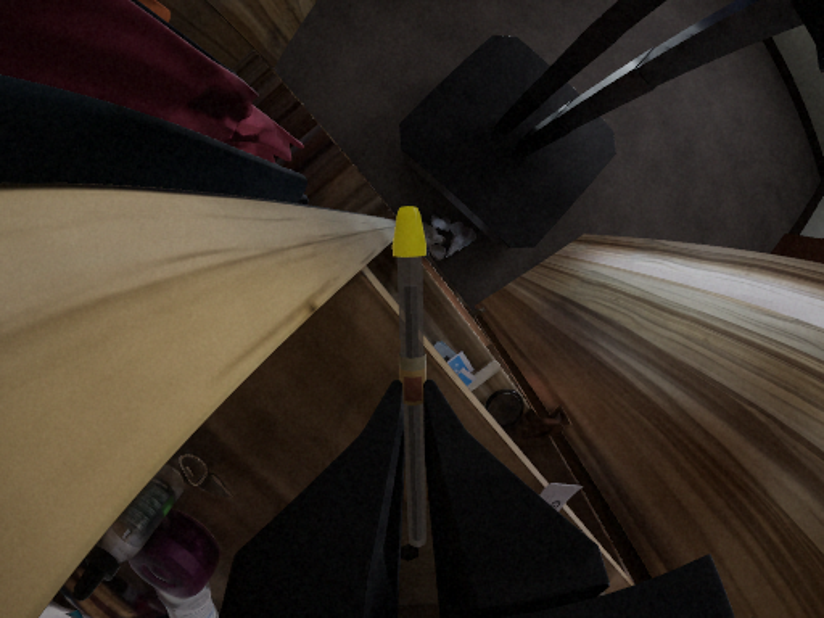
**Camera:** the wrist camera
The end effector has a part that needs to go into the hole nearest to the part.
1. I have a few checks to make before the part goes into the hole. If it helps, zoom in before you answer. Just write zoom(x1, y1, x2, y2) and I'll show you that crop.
zoom(330, 448, 500, 618)
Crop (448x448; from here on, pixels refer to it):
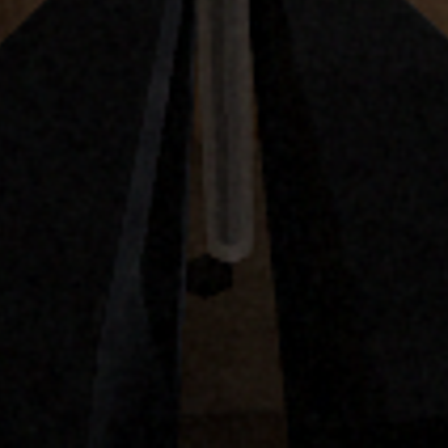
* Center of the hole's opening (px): (205, 275)
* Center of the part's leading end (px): (230, 248)
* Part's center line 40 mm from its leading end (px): (224, 62)
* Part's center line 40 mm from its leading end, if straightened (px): (219, 62)
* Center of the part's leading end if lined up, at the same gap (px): (201, 228)
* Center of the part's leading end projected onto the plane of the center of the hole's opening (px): (232, 295)
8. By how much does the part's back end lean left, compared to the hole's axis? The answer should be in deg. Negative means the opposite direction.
-1
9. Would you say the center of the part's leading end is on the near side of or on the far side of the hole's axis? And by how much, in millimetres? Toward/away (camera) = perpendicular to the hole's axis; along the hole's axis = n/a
Near side, 4.8 mm
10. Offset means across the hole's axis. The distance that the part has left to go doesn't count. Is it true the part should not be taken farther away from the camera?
No
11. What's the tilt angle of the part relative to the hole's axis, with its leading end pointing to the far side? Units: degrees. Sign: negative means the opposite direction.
0
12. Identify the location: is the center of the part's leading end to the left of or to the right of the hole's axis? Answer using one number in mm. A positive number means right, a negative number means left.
+4.2
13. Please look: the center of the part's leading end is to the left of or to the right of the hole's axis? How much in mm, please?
Right, 4.2 mm
